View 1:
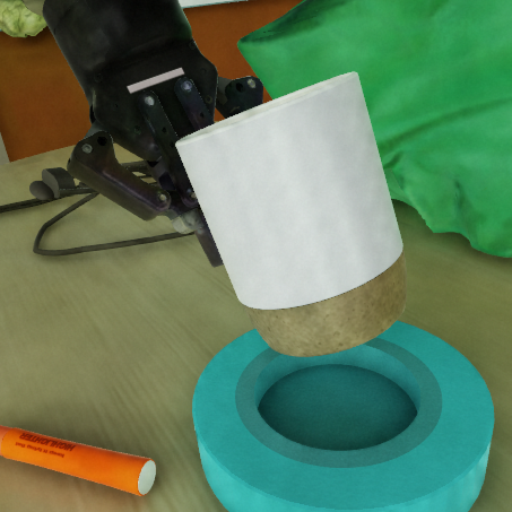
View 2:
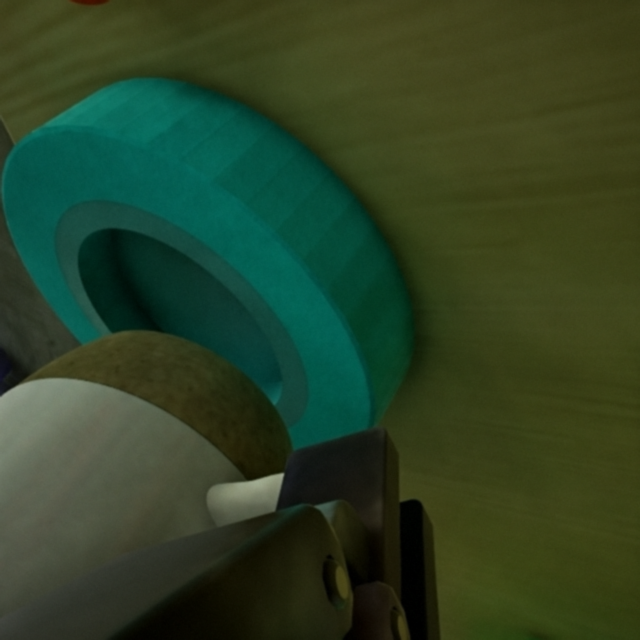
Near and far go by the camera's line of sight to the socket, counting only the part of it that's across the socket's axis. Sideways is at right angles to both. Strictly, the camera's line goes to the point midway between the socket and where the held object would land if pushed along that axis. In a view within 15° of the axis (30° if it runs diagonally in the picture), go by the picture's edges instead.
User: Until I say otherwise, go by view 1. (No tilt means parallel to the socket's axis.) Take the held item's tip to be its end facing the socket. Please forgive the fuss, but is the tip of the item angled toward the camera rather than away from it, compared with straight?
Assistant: Yes

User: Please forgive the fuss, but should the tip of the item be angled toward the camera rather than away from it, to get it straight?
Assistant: No

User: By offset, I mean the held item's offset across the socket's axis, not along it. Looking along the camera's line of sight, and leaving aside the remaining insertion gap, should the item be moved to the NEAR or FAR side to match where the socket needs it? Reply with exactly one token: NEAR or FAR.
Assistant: NEAR

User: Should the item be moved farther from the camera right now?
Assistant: No

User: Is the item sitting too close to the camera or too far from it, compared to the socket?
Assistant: Too far

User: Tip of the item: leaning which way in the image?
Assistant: Right
